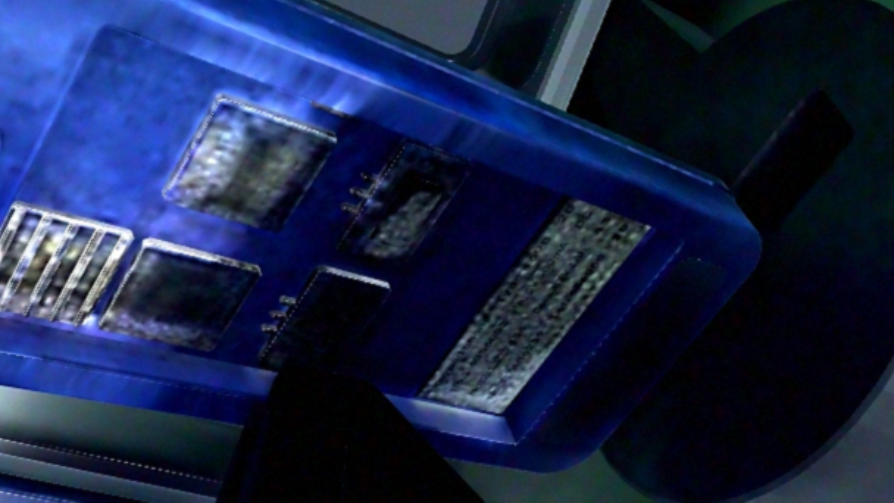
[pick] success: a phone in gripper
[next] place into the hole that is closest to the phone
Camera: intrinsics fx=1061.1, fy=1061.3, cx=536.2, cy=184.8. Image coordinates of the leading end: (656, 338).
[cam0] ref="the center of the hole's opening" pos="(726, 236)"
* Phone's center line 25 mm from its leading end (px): (536, 304)
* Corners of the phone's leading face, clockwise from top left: (730, 201), (772, 256), (586, 469), (558, 408)
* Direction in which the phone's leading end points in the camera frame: [0.76, 0.28, 0.58]
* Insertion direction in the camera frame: [0.82, 0.35, 0.44]
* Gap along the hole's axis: 10.1 mm
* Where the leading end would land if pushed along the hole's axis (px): (704, 356)
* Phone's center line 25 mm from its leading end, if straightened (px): (526, 290)

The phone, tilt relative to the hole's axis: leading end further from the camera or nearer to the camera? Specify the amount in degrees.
9.3 deg further

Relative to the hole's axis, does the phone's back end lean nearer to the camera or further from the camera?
Nearer

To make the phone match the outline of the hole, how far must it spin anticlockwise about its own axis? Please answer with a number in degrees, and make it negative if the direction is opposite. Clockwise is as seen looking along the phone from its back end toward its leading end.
-1.1

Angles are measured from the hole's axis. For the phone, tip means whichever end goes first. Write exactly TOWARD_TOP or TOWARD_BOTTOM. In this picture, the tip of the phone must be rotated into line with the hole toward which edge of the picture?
TOWARD_BOTTOM

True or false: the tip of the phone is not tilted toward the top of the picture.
False

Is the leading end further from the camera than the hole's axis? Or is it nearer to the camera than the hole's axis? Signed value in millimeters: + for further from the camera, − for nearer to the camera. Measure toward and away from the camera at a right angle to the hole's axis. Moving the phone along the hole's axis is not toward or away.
-6.4
